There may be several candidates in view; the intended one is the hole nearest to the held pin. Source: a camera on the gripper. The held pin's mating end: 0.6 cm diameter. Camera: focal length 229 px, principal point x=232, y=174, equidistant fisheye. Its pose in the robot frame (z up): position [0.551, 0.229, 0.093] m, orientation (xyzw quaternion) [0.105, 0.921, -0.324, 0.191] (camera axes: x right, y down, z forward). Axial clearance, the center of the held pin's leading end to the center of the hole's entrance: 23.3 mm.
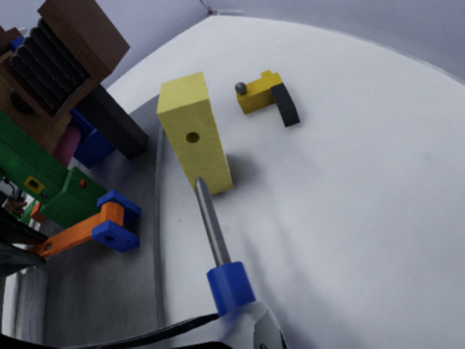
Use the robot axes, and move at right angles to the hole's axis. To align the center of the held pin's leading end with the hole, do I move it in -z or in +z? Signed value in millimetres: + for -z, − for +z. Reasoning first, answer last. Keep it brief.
Move right ≈ -0.8 mm, along [-0.88, -0.11, -0.46]
Move away from the camera ≈ -6.0 mm, along [0.46, 0.06, -0.89]
z: -0.8 × -0.46 + -6.0 × -0.89 = 5.7 mm
So: -5.7

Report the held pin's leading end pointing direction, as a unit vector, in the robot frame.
[0.18, -0.97, 0.16]

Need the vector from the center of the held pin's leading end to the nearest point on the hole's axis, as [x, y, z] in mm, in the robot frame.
[-2.1, -0.3, 5.7]

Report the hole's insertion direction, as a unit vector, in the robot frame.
[0.13, -0.99, 0.00]

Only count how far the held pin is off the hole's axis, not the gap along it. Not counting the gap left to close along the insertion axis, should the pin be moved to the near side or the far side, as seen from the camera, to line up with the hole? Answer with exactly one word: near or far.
near

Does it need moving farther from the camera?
No.

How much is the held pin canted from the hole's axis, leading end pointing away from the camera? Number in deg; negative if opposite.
-7

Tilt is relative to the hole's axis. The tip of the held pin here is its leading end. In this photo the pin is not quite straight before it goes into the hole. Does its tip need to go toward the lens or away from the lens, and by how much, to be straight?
Away from the lens, 7°

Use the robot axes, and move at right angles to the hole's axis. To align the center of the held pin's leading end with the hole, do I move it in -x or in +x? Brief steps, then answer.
Move right ≈ -0.8 mm, along [-0.88, -0.11, -0.46]
Move away from the camera ≈ -6.0 mm, along [0.46, 0.06, -0.89]
x: -0.8 × -0.88 + -6.0 × 0.46 = -2.1 mm
So: -x

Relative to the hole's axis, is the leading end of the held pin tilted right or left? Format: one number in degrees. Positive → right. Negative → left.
-7
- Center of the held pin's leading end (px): x=198, y=178
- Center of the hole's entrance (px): x=192, y=137
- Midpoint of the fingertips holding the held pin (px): x=236, y=306
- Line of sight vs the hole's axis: 37 deg
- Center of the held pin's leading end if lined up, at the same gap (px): x=195, y=169
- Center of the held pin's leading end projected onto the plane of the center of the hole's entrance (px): x=195, y=146
